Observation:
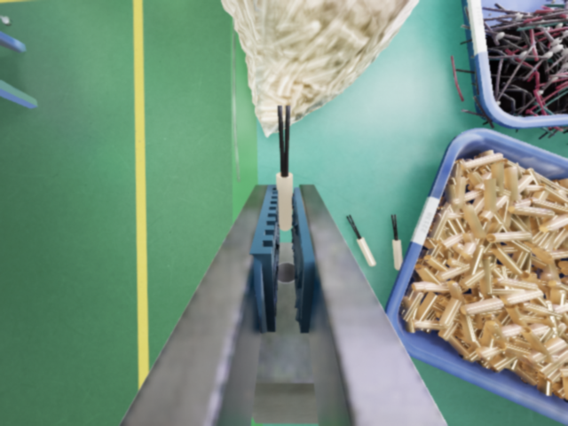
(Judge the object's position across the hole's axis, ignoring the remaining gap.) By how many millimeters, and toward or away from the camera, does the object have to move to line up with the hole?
2.9 mm toward the camera.
